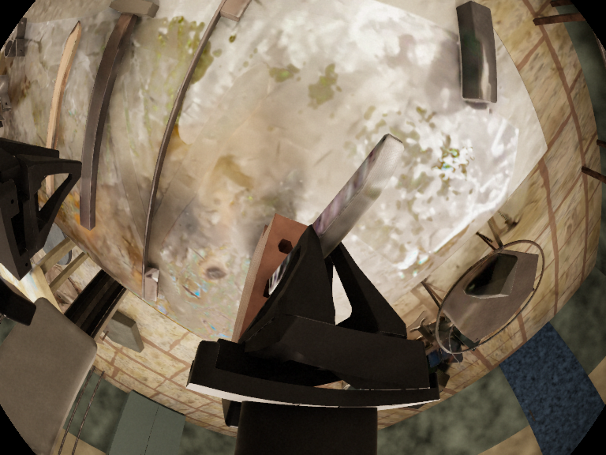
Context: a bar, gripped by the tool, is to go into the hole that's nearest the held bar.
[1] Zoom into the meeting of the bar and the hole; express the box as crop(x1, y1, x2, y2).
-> crop(240, 230, 340, 330)
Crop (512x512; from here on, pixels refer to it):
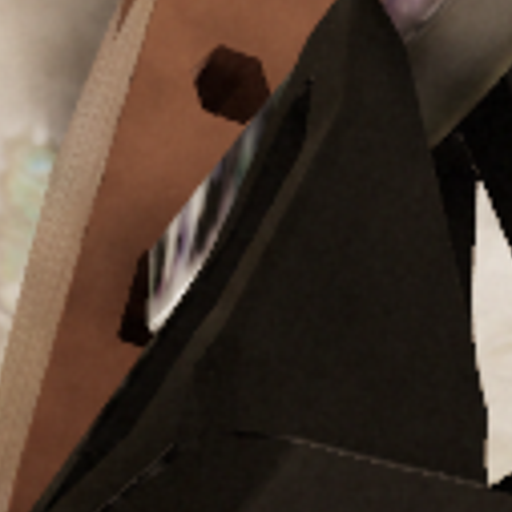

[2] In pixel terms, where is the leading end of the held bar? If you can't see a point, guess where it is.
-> [189, 297]

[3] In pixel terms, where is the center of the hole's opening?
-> [174, 307]

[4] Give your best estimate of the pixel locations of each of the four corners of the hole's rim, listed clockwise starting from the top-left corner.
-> [141, 247], [230, 276], [208, 368], [116, 339]

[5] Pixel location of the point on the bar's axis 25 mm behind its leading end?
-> [248, 231]

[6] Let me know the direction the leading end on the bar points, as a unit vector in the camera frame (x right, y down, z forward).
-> [-0.43, 0.59, 0.69]

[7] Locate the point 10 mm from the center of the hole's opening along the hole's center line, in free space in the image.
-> [191, 293]

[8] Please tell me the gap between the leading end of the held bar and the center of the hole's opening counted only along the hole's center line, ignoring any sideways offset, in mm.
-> 3.5

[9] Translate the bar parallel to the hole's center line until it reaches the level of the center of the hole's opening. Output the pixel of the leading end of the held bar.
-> [183, 302]

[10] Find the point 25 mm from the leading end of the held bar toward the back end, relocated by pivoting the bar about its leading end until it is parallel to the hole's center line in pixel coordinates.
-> [236, 256]

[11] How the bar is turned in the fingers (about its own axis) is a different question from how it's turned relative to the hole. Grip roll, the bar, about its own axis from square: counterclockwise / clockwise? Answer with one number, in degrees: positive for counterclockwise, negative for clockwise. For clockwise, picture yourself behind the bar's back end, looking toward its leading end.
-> 10

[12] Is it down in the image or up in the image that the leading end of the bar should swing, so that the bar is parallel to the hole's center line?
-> up

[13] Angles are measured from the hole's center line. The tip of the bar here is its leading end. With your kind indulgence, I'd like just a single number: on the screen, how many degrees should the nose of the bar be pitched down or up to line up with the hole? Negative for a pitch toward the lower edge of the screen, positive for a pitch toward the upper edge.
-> +10°

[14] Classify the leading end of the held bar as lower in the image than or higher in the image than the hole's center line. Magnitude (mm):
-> 1.0 mm higher

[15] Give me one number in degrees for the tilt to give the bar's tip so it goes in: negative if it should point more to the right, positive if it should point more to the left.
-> -4°

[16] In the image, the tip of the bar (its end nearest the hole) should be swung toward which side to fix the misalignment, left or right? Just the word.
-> right

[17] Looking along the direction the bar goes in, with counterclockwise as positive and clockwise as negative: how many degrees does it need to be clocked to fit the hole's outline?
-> -11°

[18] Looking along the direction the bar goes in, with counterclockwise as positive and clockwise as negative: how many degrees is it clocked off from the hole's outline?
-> 11°

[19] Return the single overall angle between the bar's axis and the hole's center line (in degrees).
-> 11
